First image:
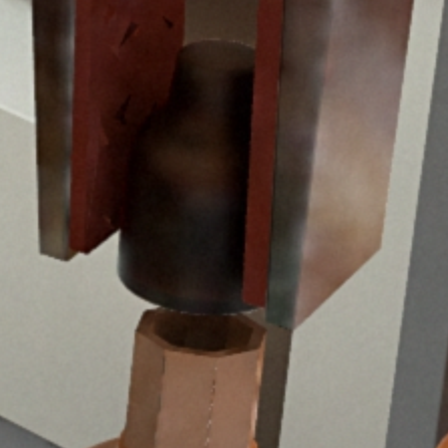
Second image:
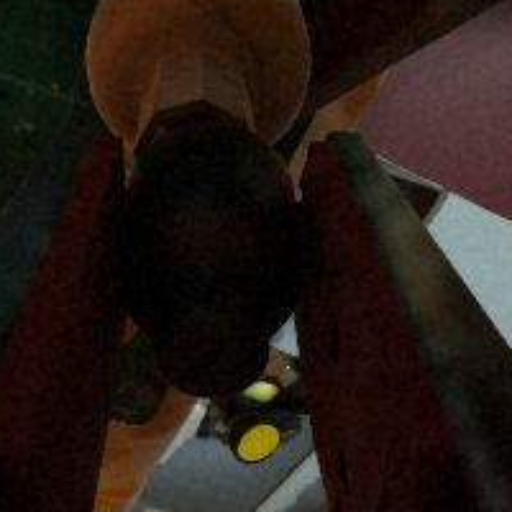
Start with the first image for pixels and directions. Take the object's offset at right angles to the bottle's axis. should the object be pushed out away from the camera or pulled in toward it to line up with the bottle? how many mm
pulled in toward the camera, 3.1 mm

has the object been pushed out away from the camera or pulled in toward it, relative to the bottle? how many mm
pushed out away from the camera, 3.1 mm

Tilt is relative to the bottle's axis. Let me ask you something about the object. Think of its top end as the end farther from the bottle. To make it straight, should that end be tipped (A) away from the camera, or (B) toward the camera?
A
